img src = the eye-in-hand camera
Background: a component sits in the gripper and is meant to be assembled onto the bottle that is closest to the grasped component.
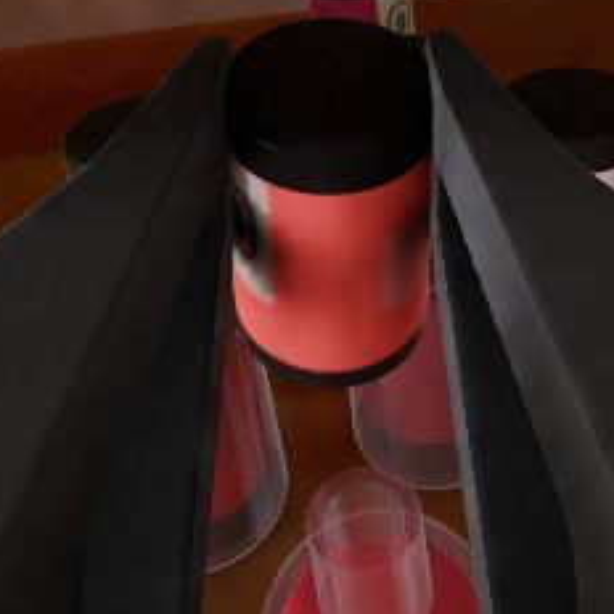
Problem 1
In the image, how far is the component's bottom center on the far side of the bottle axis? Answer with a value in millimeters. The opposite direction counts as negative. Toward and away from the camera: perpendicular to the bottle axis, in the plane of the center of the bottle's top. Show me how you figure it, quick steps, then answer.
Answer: Bottom at (331, 303), bottle at (363, 515)
Gap along the axis ≈ 21.9 mm
Pushed straight on, it lands at (355, 459)
Its miss has a component of 56.1 px to the far side
Scale that way ≈ 7.43 px/mm
Offset = 56.1 / 7.43 = 7.6 mm
Answer: 7.6

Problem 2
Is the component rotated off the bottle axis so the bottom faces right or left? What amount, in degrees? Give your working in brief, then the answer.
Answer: Bottom at (331, 303)
30 mm back along its center line: (328, 89)
If it were straight, that would be at (294, 64)
The difference has a component of 29.3 px right
At about 9.59 px/mm, that's 29.3 / 9.59 = 3.1 mm
Its tail end leans asin(3.1 / 30) = 6° that way, so its bottom points left
Answer: 6° left

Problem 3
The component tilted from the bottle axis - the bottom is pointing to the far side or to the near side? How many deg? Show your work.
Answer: If it were straight, the component would be seen about 51° from end-on
It's seen about 41° from end-on
Its tail end leans 51 - 41 = 10° to the near side, so its bottom points to the far side
Answer: 10° to the far side
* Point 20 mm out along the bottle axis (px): (340, 366)
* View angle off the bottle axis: 42°
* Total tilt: 12°
